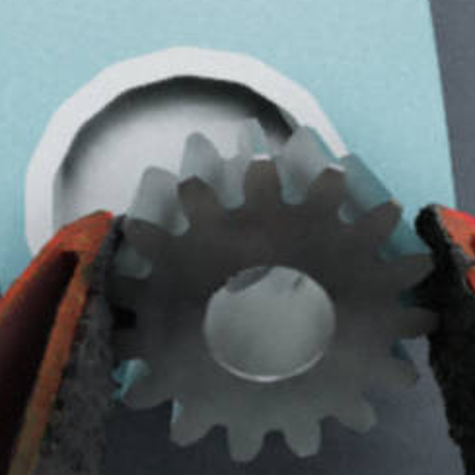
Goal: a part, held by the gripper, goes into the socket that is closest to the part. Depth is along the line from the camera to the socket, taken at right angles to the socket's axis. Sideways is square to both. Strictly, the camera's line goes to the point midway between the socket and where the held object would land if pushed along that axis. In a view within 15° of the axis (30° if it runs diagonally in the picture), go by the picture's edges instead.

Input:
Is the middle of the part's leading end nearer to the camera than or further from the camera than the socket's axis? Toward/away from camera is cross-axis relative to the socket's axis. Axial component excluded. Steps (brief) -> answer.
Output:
Leading end at (257, 253), socket at (191, 214)
Gap along the axis ≈ 8.3 mm
Pushed straight in, it lands at (249, 237)
Its miss has a component of 41.5 px further from the camera
Scale that way ≈ 5.8 px/mm
Offset = 41.5 / 5.8 = 7.2 mm
Answer: further
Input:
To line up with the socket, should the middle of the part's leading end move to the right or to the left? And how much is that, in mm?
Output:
left, 7.2 mm
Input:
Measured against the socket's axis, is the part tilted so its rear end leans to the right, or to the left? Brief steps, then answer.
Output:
Leading end at (257, 253)
20 mm back along its center line: (266, 307)
If it were straight, that would be at (282, 303)
The difference has a component of 17.0 px to the left
At about 7.97 px/mm, that's 17.0 / 7.97 = 2.1 mm
Its rear end leans asin(2.1 / 20) = 6° that way, so its leading end points to the right
Answer: left
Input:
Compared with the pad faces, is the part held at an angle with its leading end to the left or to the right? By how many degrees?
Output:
0°
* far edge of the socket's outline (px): (239, 331)
